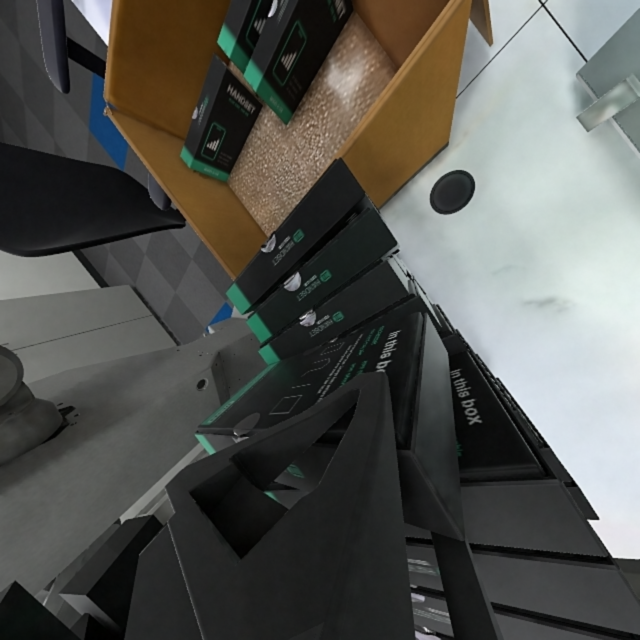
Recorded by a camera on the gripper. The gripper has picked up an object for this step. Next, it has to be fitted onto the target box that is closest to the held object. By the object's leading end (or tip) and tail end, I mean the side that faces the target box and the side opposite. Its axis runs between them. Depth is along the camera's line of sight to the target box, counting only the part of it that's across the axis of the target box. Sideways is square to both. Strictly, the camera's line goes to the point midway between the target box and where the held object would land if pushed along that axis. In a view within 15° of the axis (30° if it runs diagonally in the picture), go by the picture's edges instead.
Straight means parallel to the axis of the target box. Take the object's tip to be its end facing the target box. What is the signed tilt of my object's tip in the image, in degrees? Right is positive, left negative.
2°
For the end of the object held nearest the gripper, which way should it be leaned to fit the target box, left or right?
right
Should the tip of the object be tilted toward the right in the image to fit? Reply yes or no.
no
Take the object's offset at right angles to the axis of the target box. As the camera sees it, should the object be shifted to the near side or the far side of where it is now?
the far side
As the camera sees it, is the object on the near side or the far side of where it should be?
the near side
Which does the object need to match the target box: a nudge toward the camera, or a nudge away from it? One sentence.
It needs a nudge away from the camera.
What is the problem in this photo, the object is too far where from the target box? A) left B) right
A
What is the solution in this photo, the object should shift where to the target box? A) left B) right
B
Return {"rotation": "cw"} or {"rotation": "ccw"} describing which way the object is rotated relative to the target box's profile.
{"rotation": "cw"}
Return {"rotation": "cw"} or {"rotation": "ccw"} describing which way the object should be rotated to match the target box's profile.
{"rotation": "ccw"}
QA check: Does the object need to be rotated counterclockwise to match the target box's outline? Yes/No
Yes
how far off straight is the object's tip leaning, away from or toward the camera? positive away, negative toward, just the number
-9°
